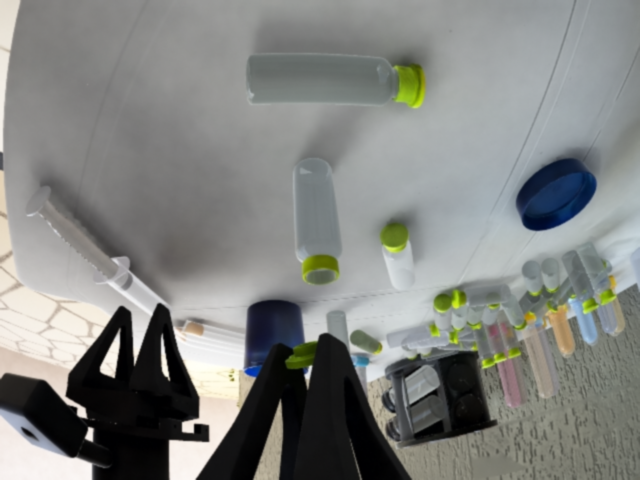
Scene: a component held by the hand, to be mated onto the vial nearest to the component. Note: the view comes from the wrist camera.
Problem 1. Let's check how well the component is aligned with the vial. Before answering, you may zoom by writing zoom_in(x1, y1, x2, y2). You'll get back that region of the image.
zoom_in(230, 200, 400, 370)
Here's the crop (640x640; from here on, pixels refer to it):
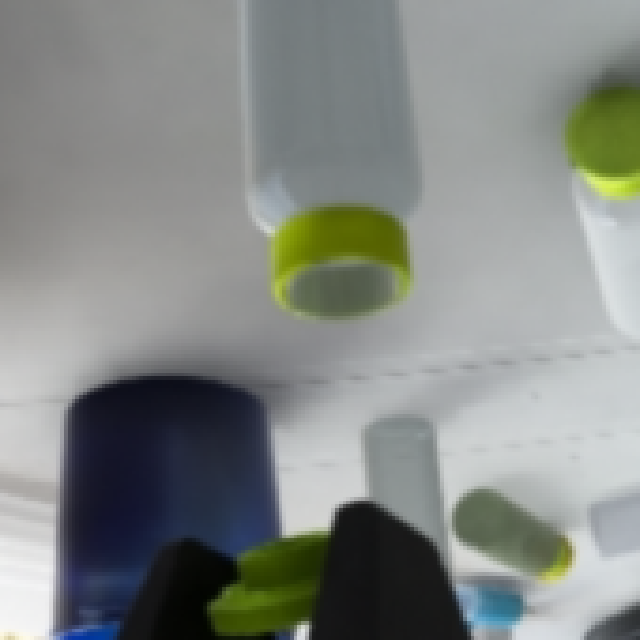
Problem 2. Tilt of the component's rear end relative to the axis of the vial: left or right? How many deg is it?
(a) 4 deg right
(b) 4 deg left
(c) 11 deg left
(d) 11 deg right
d
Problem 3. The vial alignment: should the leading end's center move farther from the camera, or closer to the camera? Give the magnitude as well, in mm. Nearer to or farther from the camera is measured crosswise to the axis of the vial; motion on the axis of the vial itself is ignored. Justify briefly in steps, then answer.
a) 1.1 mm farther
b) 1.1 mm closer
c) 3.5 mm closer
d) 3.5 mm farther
Leading end at [284, 543], vial at [343, 290]
Gap along the axis ≈ 25.1 mm
Pushed straight on, it lands at [270, 311]
Its miss has a component of 16.1 px farther from the camera
Scale that way ≈ 4.55 px/mm
Offset = 16.1 / 4.55 = 3.5 mm
Final answer: c
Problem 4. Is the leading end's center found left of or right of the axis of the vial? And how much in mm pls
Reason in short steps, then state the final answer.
Leading end at [284, 543], vial at [343, 290]
Gap along the axis ≈ 25.1 mm
Pushed straight on, it lands at [270, 311]
Its miss has a component of 74.1 px left
Scale that way ≈ 9.74 px/mm
Offset = 74.1 / 9.74 = 7.6 mm
Final answer: 7.6 mm left
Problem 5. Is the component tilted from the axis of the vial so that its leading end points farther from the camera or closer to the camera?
closer
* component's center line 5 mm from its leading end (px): [299, 592]
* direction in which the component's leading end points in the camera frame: [-0.27, -0.95, 0.17]
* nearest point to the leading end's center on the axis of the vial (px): [365, 526]
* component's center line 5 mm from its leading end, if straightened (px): [288, 593]
